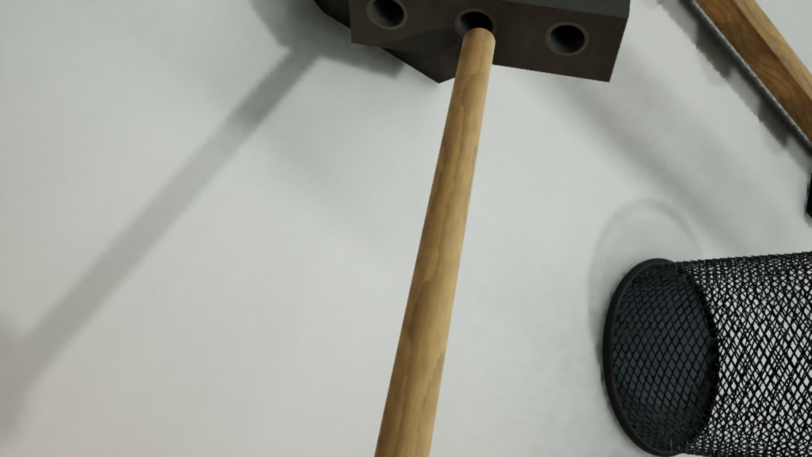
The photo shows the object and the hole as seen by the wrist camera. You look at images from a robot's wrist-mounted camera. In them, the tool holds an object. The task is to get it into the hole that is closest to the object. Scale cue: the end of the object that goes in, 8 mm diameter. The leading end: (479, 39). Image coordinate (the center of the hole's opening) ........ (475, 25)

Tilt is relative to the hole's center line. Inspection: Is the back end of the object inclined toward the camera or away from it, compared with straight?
The back end is inclined 10.2° toward the camera.
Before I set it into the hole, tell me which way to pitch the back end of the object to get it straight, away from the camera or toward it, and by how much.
Away from the camera by 10.2°
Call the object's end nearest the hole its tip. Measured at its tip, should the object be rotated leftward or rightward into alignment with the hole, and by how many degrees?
Rightward, 1.6°
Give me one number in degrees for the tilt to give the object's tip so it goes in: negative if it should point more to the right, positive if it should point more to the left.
-1.6°
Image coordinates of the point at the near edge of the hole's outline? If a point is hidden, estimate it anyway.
(479, 12)
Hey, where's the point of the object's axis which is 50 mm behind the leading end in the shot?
(455, 166)
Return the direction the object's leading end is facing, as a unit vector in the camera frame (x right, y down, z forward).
[0.16, -0.69, 0.71]
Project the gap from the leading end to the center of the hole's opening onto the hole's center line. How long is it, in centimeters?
0.48 cm
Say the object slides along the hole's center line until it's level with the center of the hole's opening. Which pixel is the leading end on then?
(482, 27)
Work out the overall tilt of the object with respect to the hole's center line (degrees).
10.3 degrees
